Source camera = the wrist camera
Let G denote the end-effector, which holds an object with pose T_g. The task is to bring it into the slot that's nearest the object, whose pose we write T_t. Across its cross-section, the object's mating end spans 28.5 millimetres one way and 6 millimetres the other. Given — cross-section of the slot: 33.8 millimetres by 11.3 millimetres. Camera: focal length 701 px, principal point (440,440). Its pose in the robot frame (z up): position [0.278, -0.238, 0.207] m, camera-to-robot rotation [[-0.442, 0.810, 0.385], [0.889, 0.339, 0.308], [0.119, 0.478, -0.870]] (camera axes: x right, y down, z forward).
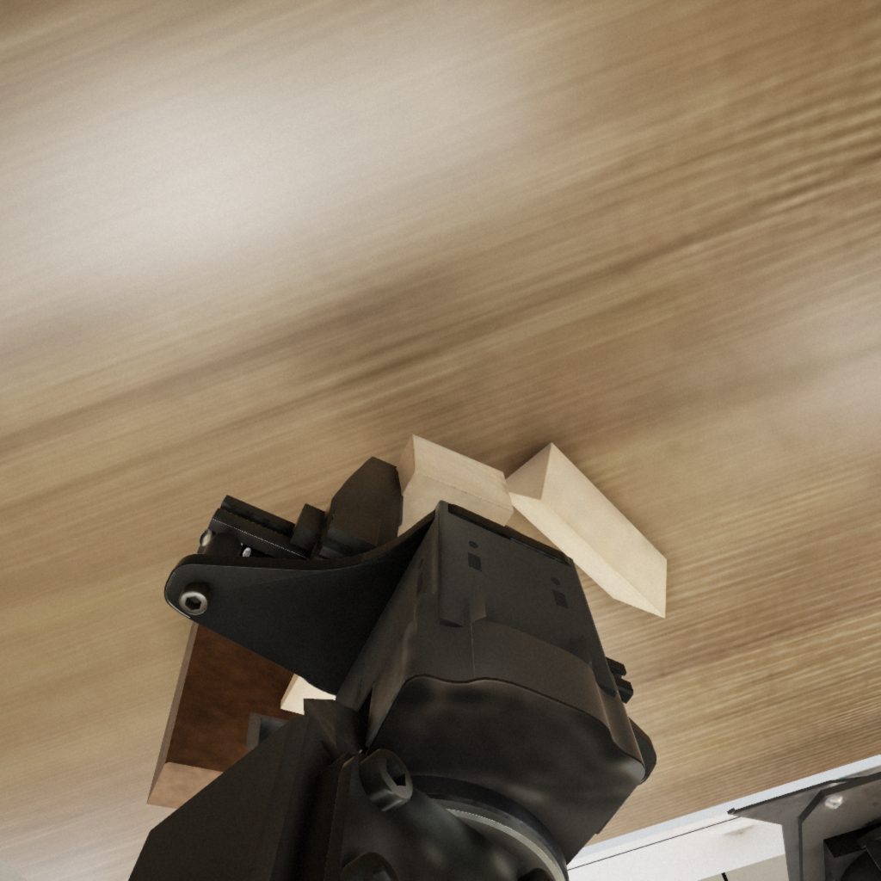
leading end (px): (325,717)
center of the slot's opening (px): (311,743)
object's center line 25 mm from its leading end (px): (358,657)
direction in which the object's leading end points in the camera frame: [-0.45, 0.83, 0.33]
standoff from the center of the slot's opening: 15 mm
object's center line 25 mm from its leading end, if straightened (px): (357,660)
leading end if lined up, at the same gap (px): (329,711)
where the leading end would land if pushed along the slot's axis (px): (306,749)
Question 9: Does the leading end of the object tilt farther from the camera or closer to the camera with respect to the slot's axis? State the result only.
closer
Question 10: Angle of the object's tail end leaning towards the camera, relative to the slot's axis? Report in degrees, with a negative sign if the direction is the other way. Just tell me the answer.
-3
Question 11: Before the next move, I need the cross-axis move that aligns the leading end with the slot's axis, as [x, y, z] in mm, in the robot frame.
[0.0, 1.4, -2.6]
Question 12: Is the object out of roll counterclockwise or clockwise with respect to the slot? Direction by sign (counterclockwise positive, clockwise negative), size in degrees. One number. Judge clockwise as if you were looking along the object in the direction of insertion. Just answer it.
-3
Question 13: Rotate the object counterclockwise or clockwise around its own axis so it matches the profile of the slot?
counterclockwise
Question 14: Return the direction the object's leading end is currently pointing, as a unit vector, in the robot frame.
[1.00, -0.01, 0.06]
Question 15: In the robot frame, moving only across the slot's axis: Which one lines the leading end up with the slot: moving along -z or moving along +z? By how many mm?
3 mm -z
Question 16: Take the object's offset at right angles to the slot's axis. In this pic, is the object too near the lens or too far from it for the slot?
Too near
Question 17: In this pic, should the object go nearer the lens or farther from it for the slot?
Farther
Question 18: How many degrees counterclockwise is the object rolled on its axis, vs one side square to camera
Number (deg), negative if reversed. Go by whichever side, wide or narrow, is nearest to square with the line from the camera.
+20
